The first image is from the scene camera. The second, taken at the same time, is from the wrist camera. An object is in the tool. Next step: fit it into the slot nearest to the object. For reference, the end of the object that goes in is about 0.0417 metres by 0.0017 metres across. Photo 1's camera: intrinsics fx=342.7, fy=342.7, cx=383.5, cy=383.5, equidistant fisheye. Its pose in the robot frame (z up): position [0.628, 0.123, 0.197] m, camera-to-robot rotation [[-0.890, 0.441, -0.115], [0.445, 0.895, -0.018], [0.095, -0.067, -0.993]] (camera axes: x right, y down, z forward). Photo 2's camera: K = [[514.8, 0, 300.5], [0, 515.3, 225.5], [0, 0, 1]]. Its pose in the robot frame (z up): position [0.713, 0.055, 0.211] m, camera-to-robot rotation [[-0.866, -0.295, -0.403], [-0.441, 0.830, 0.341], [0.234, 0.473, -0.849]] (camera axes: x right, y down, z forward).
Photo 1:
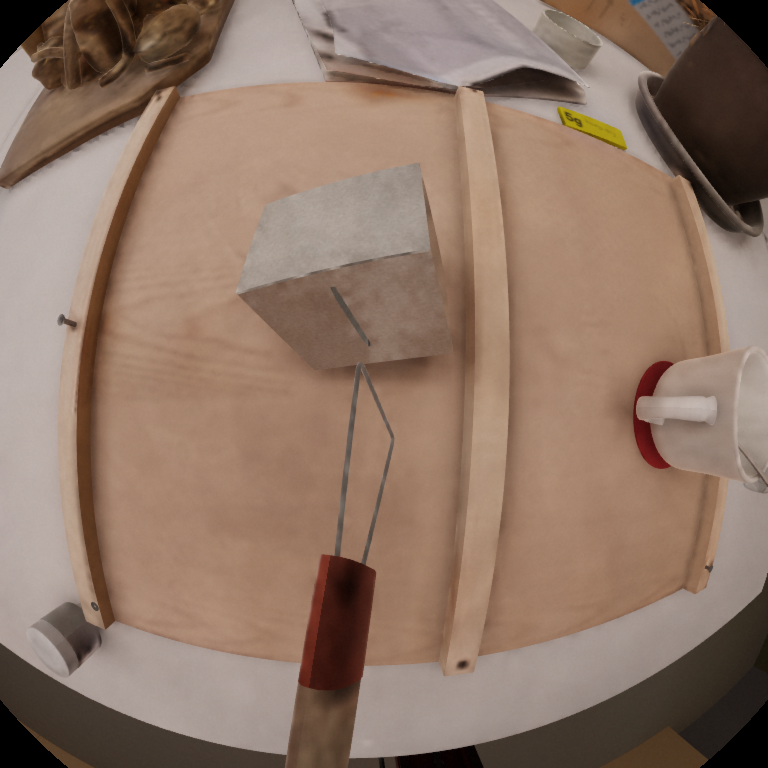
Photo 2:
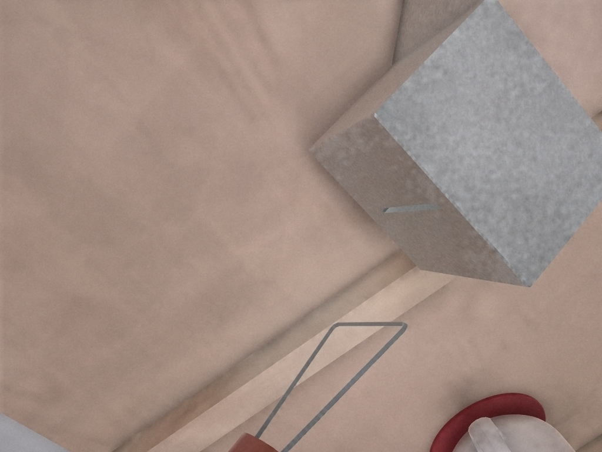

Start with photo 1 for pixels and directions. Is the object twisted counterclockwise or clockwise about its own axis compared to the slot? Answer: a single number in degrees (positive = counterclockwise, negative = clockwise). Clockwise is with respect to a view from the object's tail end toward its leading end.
-1.1
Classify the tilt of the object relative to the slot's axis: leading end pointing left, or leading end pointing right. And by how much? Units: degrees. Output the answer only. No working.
8.1 degrees right
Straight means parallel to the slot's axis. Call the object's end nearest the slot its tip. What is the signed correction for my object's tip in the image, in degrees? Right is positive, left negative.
-8.1°
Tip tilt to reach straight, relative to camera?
13.6° toward the camera.
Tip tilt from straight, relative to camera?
13.6° away from the camera.
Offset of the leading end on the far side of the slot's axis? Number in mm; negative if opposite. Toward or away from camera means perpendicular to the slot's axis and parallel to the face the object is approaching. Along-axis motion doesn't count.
-12.0
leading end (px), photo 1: (379, 403)
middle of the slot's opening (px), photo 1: (352, 320)
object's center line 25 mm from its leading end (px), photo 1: (366, 479)
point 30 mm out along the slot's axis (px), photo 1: (349, 392)
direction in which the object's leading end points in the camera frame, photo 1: [0.13, -0.79, 0.60]
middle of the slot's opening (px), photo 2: (407, 208)
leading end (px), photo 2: (369, 322)
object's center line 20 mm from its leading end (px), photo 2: (331, 370)
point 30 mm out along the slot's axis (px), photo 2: (348, 272)
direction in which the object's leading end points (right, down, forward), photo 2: [0.62, -0.64, 0.44]
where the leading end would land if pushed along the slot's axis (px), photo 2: (444, 236)
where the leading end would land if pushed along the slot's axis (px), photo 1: (380, 302)
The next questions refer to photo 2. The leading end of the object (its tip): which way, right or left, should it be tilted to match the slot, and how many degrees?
Right, 2.4°
